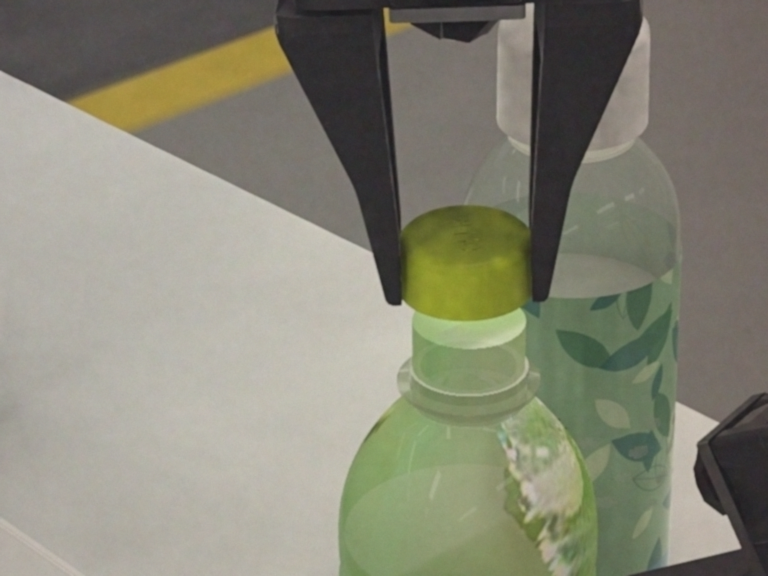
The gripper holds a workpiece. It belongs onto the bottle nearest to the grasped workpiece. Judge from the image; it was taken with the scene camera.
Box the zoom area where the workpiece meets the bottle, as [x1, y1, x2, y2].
[330, 230, 560, 460]
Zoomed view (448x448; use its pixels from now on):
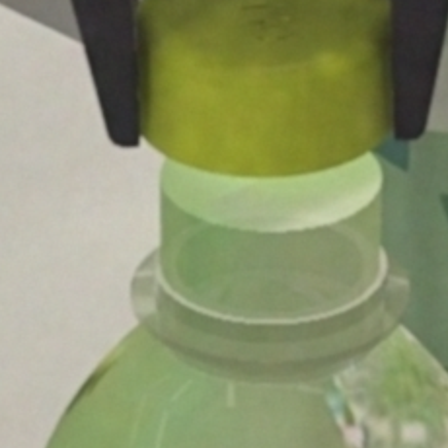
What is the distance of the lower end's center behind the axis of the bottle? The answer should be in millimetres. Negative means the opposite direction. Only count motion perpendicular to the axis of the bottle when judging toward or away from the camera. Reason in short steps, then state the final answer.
Lower end at [265, 112], bottle at [270, 174]
Gap along the axis ≈ 7.2 mm
Pushed straight on, it lands at [265, 166]
Its miss has a component of 8.6 px away from the viewer
Scale that way ≈ 4.3 px/mm
Offset = 8.6 / 4.3 = 2.0 mm
So: +2.0
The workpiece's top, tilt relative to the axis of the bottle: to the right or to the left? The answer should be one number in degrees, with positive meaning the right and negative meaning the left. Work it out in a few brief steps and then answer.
Lower end at [265, 112]
10 mm back along its center line: [264, 35]
If it were straight, that would be at [265, 35]
The difference has a component of 1.0 px to the left
At about 8.76 px/mm, that's 1.0 / 8.76 = 0.1 mm
Its top leans asin(0.1 / 10) = 1° that way, so its lower end points to the right
So: -1
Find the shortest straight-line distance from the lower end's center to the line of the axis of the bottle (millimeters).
2.1 mm
